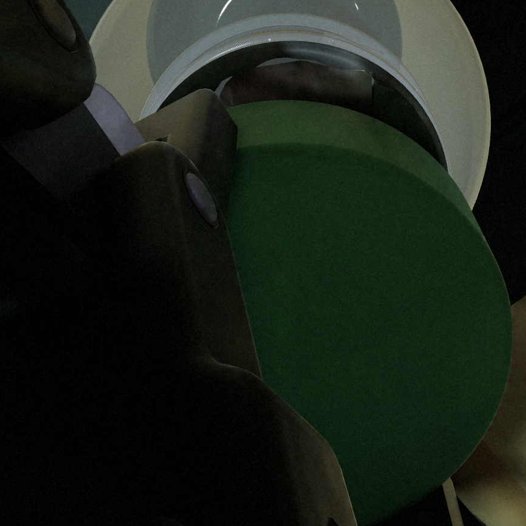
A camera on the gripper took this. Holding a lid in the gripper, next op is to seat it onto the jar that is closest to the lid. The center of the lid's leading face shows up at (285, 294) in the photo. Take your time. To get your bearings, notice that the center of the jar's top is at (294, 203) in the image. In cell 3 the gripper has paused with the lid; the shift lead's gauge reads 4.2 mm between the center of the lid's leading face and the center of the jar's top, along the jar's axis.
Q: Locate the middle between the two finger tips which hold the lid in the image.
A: (267, 310)
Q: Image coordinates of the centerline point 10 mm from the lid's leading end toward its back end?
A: (287, 329)
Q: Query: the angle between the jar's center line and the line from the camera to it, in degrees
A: 19
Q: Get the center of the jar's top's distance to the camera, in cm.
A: 13.1 cm
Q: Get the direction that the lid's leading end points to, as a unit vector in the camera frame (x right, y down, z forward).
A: [-0.08, -0.32, 0.94]
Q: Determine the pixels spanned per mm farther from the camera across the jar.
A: 6.3
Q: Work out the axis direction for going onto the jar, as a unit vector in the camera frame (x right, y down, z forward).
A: [-0.08, -0.26, 0.96]
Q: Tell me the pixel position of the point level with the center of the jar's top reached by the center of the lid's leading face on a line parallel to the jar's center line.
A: (284, 283)
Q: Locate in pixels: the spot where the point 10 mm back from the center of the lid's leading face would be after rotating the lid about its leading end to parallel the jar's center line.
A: (287, 325)
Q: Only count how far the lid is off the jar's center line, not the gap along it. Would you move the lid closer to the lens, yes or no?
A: Yes
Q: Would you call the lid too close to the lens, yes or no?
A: No
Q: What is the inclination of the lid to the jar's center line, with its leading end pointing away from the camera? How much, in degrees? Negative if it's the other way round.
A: -4
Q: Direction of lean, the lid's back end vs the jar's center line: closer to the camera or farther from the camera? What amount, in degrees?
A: 4° farther
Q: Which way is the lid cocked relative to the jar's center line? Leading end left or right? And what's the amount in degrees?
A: 0°
